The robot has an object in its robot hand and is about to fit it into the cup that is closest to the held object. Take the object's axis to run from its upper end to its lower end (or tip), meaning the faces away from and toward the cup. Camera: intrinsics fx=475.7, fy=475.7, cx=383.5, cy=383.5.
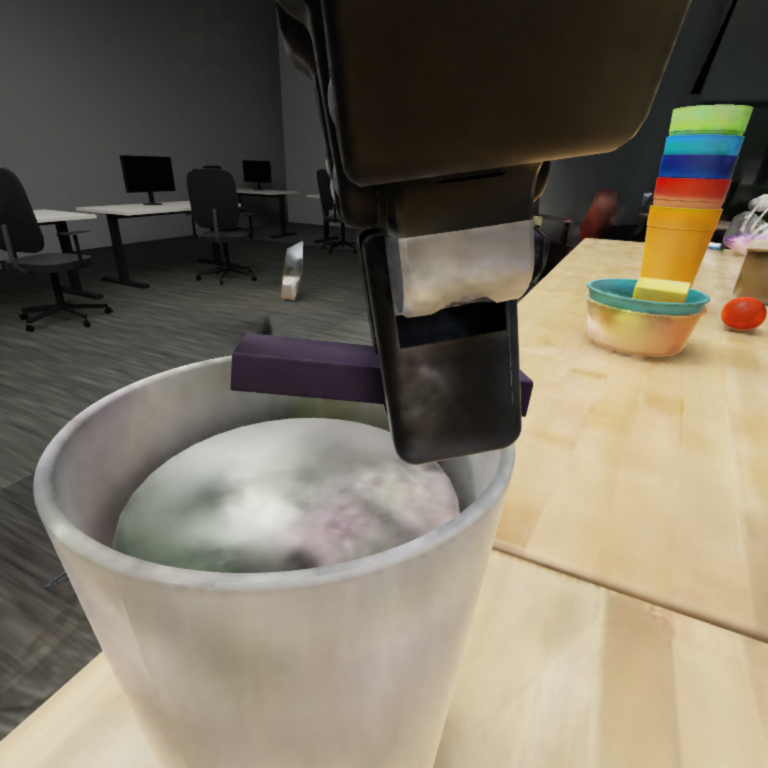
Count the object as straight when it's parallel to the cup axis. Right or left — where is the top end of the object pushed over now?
It is pushed over to the right.

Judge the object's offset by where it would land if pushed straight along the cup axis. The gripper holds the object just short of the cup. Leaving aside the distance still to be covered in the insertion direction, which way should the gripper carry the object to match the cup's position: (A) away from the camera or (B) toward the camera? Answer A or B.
A

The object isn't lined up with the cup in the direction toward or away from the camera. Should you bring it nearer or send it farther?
Farther

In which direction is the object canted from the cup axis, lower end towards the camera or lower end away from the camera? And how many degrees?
4.0° towards

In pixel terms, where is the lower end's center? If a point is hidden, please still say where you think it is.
[379, 391]

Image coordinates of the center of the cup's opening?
[293, 420]

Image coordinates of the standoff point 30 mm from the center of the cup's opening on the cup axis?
[286, 294]

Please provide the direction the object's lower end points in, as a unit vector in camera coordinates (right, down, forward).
[-0.12, 0.94, 0.33]

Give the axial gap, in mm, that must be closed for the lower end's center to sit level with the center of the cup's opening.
15 mm

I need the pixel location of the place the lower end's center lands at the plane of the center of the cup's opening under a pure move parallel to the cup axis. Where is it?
[377, 457]
